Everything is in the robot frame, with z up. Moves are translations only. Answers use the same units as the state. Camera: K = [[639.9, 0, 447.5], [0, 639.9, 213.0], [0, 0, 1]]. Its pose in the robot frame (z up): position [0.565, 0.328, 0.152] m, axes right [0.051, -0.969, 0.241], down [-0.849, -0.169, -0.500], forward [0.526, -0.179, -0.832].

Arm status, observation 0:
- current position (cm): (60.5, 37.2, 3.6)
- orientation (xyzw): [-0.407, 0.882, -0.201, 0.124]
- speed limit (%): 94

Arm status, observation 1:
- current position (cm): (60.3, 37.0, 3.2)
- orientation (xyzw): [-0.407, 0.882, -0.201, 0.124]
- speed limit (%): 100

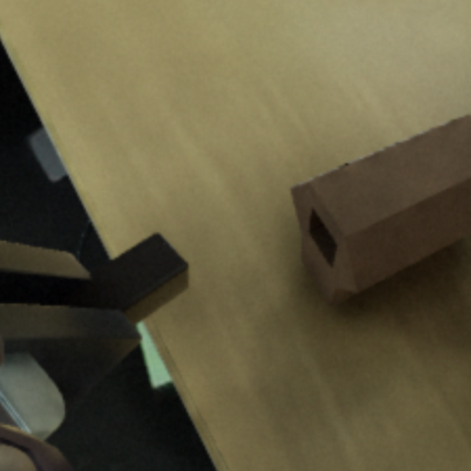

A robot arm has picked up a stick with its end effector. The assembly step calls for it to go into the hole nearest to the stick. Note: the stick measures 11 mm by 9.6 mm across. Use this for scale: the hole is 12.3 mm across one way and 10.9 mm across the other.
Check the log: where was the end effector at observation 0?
(60.5, 37.2, 3.6)
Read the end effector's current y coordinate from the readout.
37.0 cm
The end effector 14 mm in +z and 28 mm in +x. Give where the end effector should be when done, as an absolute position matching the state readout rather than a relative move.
(63.1, 37.0, 4.6)
